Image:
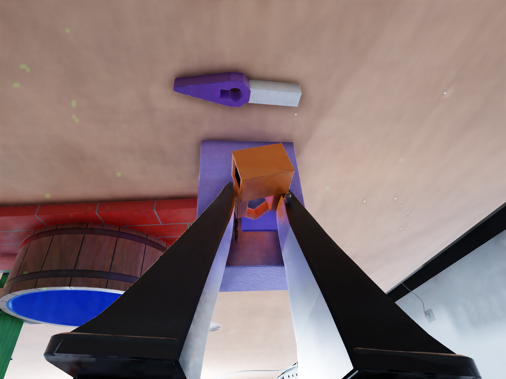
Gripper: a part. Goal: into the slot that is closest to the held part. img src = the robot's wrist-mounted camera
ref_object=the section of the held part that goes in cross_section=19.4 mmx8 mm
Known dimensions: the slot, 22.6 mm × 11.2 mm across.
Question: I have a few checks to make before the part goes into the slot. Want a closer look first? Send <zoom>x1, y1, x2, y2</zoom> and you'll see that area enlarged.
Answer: <zoom>190, 130, 310, 250</zoom>
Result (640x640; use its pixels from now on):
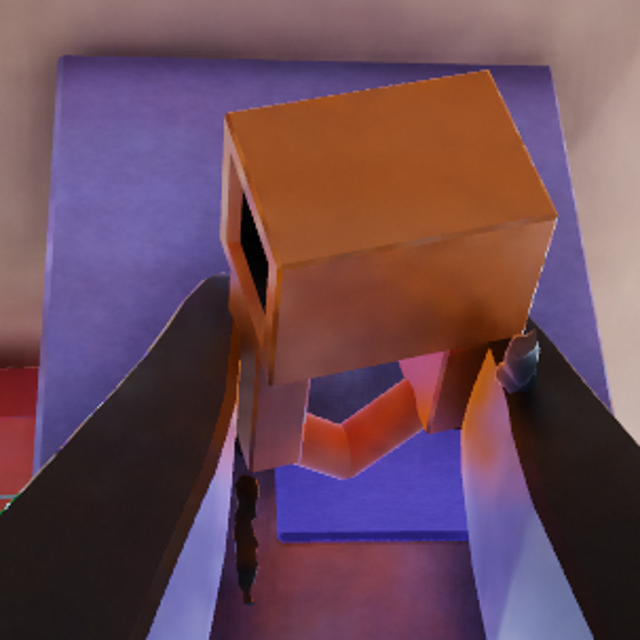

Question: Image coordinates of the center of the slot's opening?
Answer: (404, 484)

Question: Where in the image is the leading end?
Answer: (341, 464)

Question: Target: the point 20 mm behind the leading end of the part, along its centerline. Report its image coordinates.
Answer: (362, 332)

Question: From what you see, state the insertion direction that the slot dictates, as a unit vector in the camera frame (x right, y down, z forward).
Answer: [-0.09, 0.58, 0.81]

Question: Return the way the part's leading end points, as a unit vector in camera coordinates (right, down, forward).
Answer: [-0.08, 0.58, 0.81]

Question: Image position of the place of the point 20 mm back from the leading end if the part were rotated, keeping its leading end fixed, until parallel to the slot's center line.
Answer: (364, 332)

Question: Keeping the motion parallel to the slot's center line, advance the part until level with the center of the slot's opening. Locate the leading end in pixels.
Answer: (339, 476)

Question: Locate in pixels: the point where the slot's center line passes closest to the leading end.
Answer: (407, 472)

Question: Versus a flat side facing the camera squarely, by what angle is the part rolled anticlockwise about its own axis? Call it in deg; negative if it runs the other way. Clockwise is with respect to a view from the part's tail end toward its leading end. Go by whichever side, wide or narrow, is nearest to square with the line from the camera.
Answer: 25

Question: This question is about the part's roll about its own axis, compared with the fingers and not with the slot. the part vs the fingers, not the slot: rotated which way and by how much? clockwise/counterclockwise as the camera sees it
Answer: counterclockwise, 19°

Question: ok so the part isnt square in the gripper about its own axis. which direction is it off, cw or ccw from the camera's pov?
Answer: ccw

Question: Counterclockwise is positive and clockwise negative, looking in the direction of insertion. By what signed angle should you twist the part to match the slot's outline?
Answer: -14°

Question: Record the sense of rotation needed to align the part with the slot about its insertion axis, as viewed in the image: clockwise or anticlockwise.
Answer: clockwise
